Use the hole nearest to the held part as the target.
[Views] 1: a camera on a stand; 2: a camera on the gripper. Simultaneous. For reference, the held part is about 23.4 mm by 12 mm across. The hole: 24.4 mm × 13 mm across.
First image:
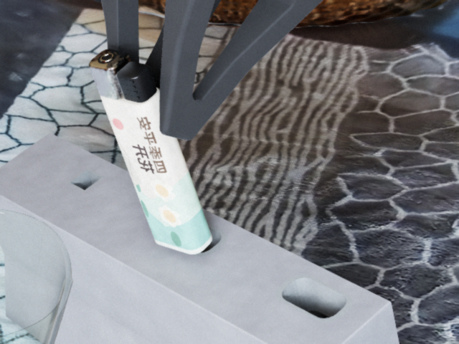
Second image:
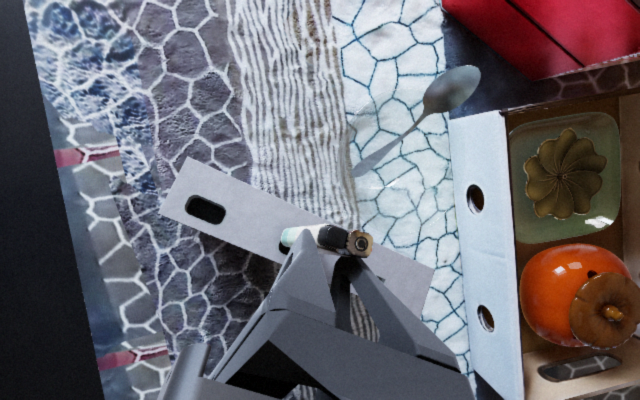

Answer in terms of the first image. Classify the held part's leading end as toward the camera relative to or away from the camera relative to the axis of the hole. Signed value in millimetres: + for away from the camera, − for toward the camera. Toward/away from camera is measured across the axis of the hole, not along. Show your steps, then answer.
The first image: leading end at [184, 240], hole at [192, 234]
The second image: leading end at [298, 240], hole at [296, 248]
Let g be the gap along the axis, d the offset away from the first image's camera, and s the offset to the right in the first image
s ≈ -3.4 mm
In the first image it looks -1.3 mm out along the axis: 0.79 g + 0.62 d = -1.3
In the second image it looks -5.6 mm across the axis (down is positive): 0.75 d + 0.66 s = -5.6
Solving: g = 1.9 mm, d = -4.5 mm
Final answer: -4.5
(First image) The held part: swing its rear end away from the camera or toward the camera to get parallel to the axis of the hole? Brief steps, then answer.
If it were straight, the held part would be seen about 52° from end-on
It's seen about 54° from end-on
Its rear end leans 54 - 52 = 2° away from the camera, so its leading end points toward the camera
Final answer: Toward
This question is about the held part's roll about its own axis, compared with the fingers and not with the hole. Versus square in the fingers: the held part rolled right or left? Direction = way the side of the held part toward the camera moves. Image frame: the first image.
Right
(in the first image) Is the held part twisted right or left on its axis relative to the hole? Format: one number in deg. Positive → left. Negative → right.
-7
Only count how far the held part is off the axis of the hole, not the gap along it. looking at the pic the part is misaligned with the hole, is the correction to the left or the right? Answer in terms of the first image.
to the right
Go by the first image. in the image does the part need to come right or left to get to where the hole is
right
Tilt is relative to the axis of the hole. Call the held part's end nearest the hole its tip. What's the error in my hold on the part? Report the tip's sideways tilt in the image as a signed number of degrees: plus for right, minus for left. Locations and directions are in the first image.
3°
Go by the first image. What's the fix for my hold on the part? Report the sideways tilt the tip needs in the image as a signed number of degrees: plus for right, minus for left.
-3°
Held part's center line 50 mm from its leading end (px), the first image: [144, 132]
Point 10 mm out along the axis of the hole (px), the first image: [186, 214]
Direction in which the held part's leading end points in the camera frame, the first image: [0.26, 0.78, 0.56]
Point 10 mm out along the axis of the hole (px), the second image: [300, 249]
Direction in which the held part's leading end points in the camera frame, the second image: [-0.35, 0.11, 0.93]
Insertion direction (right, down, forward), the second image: [-0.28, 0.11, 0.95]
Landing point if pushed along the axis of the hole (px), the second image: [297, 240]
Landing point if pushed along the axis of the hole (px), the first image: [185, 244]
